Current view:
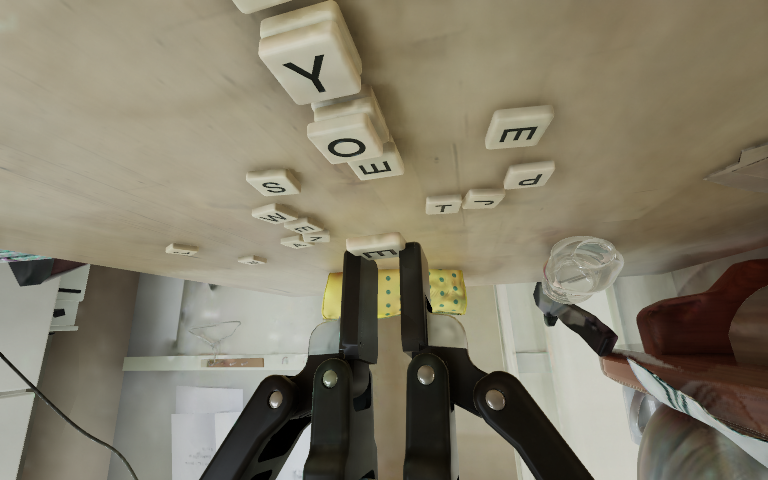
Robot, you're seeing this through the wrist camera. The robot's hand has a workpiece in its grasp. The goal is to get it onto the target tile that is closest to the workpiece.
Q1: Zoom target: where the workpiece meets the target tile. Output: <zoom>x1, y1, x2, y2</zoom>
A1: <zoom>290, 120, 450, 280</zoom>
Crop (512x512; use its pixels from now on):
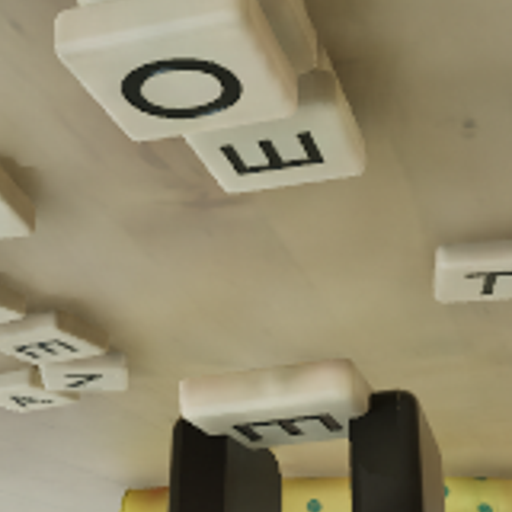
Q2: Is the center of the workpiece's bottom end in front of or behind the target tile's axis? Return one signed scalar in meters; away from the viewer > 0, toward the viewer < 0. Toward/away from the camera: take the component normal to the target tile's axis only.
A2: -0.0003
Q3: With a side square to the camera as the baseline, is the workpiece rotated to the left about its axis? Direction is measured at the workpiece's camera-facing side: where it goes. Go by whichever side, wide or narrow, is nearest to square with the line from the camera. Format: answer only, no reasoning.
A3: Yes
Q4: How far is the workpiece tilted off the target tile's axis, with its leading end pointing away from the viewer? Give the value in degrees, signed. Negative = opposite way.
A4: +1
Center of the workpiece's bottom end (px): [284, 389]
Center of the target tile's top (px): [275, 154]
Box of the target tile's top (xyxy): [171, 102, 369, 198]
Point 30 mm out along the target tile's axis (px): [283, 395]
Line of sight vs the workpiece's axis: 74 degrees
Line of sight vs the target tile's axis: 62 degrees
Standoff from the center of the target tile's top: 0.0294 m
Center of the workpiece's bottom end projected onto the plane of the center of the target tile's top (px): [277, 153]
